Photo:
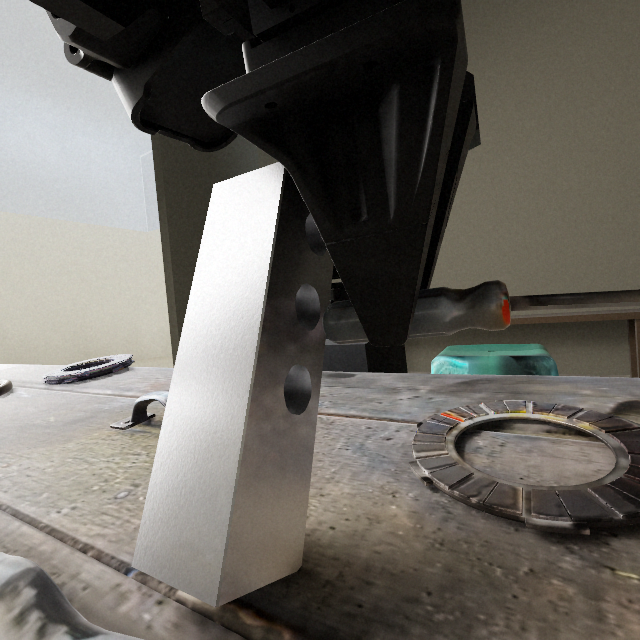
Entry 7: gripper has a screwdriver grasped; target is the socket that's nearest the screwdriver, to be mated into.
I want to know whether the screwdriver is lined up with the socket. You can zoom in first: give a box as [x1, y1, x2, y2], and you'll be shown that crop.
[240, 180, 490, 430]
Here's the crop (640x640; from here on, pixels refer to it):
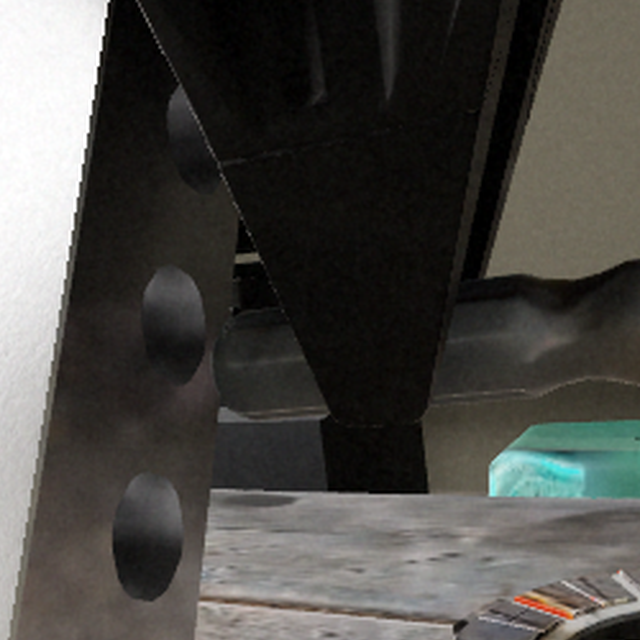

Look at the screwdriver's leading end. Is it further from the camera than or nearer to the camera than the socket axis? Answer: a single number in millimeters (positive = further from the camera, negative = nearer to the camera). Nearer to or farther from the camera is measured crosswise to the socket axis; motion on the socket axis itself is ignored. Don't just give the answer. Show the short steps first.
Leading end at [223, 367], socket at [175, 325]
Gap along the axis ≈ 2.7 mm
Pushed straight in, it lands at [207, 368]
Its miss has a component of 28.5 px further from the camera
Scale that way ≈ 3.94 px/mm
Offset = 28.5 / 3.94 = 7.2 mm
Answer: 7.2

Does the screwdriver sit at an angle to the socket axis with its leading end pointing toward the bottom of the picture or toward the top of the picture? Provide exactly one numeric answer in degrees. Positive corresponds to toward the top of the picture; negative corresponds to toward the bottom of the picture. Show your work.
Leading end at [223, 367]
30 mm back along its center line: [444, 349]
If it were straight, that would be at [438, 355]
The difference has a component of 4.3 px toward the top of the picture
At about 8.21 px/mm, that's 4.3 / 8.21 = 0.5 mm
Its tail end leans asin(0.5 / 30) = 1° that way, so its leading end points toward the bottom of the picture
Answer: -1

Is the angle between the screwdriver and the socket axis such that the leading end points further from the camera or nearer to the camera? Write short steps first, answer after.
Leading end at [223, 367]
30 mm back along its center line: [444, 349]
If it were straight, that would be at [438, 355]
The difference has a component of 7.6 px further from the camera
At about 2.55 px/mm, that's 7.6 / 2.55 = 3.0 mm
Its tail end leans asin(3.0 / 30) = 6° that way, so its leading end points nearer to the camera
Answer: nearer

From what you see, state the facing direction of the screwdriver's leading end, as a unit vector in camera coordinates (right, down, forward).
[-0.90, 0.08, 0.43]

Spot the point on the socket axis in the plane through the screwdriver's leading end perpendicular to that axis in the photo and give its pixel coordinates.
[192, 323]
